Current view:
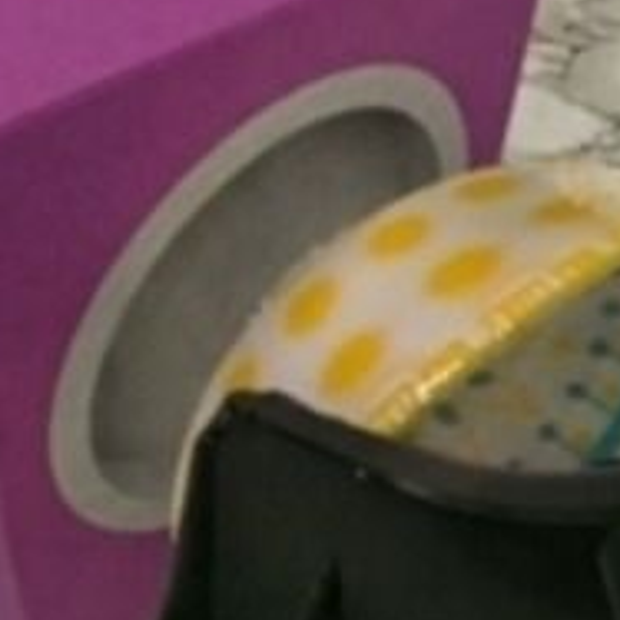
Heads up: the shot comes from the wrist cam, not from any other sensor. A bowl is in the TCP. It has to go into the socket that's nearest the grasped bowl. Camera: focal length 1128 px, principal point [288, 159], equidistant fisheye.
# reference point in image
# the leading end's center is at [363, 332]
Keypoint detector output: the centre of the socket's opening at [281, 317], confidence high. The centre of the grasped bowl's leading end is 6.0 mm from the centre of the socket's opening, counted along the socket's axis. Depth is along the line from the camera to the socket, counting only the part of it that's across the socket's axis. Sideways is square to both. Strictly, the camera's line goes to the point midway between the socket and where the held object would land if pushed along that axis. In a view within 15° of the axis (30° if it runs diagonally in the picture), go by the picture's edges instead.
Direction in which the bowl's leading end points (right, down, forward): [-0.51, -0.52, 0.69]
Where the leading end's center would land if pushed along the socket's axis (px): [338, 313]
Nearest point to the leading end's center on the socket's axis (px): [307, 339]
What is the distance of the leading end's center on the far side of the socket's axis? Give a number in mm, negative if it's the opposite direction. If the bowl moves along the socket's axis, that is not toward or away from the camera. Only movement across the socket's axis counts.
15
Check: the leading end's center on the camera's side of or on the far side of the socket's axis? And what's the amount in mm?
Far side, 15 mm
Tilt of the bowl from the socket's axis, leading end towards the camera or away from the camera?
Away
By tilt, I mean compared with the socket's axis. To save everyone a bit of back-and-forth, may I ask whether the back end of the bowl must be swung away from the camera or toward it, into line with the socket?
Away
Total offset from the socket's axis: 17 mm
